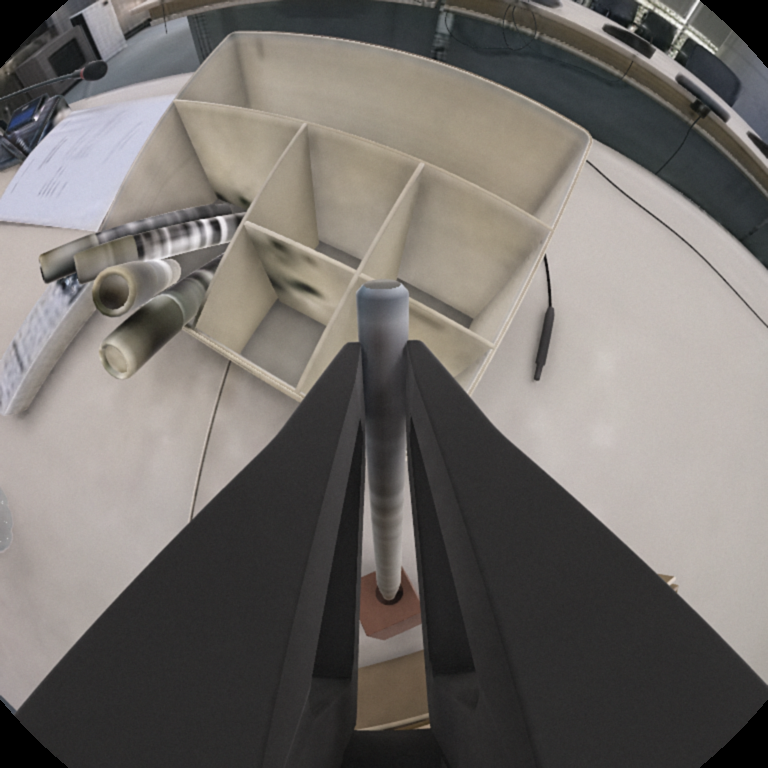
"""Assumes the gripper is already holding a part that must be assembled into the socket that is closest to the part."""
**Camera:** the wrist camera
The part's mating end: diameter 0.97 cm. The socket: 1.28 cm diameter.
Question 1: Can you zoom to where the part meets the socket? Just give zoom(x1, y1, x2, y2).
zoom(350, 530, 450, 630)
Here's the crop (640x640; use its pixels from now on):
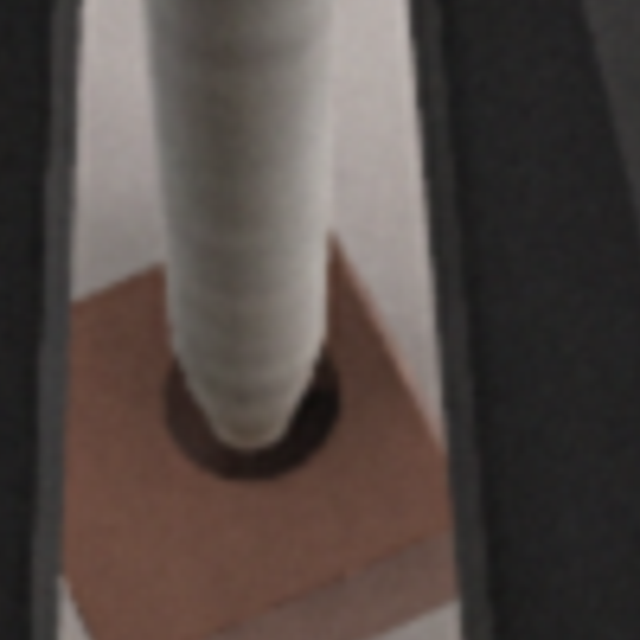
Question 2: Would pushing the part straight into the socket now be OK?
No. Swing the part's tail end 10 deg to the left and 11 deg toward the bottom of the picture, pivoting on its leading end. Move the part 1.9 mm toward the top of the picture. Then push it straight in.
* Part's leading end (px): [249, 418]
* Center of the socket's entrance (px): [251, 397]
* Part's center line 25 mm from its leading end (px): [246, 273]
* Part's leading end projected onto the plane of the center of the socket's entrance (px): [253, 422]
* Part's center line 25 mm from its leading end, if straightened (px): [172, 348]
